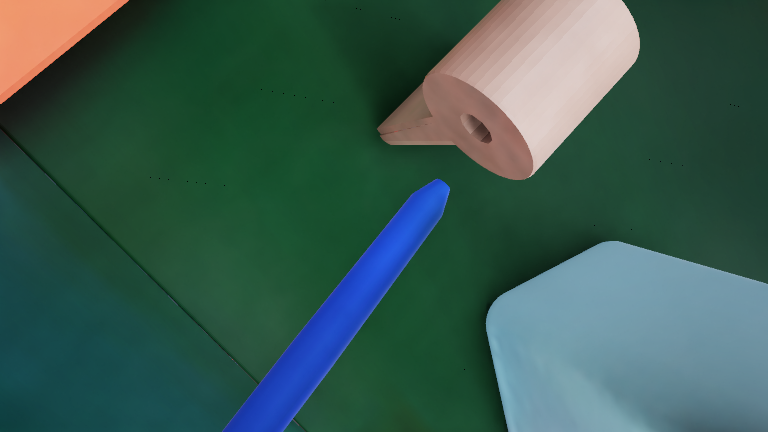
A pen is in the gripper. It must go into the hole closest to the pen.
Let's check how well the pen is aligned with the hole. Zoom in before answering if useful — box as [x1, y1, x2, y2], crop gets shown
[350, 100, 640, 390]
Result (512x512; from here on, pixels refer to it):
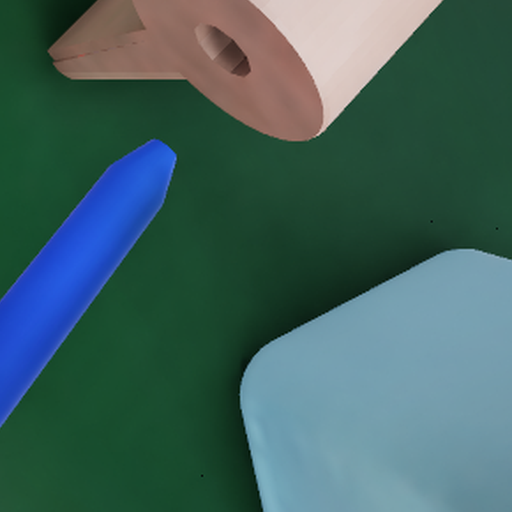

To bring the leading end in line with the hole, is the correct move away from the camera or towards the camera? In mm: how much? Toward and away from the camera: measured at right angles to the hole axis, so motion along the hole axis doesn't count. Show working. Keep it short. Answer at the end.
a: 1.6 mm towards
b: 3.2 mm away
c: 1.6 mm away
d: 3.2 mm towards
Leading end at [163, 149], hole at [222, 50]
Gap along the axis ≈ 13.5 mm
Pushed straight in, it lands at [249, 58]
Its miss has a component of 12.6 px towards the camera
Scale that way ≈ 3.88 px/mm
Offset = 12.6 / 3.88 = 3.2 mm
Final answer: b

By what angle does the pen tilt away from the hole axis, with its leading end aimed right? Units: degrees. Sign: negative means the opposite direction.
-5

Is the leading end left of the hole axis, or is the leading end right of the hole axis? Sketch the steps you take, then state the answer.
Leading end at [163, 149], hole at [222, 50]
Gap along the axis ≈ 13.5 mm
Pushed straight in, it lands at [249, 58]
Its miss has a component of 25.1 px right
Scale that way ≈ 9.66 px/mm
Offset = 25.1 / 9.66 = 2.6 mm
Final answer: Right
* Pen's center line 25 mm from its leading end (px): [12, 346]
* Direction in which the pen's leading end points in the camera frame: [0.60, -0.76, 0.26]
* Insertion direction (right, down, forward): [0.67, -0.70, 0.23]
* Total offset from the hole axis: 4.2 mm
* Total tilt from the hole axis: 6°
